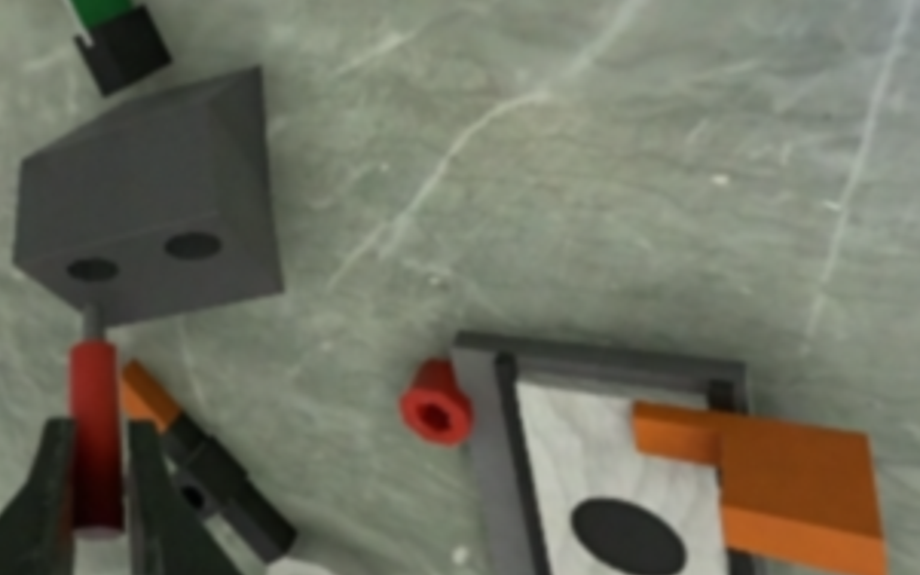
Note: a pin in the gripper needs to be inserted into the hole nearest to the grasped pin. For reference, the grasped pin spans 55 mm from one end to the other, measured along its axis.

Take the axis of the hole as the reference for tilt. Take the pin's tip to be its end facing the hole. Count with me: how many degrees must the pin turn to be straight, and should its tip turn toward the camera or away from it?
4 degrees, toward the camera.
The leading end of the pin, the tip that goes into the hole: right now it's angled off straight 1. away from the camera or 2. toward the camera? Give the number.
1
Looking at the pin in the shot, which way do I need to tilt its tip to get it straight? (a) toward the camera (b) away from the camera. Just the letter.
a
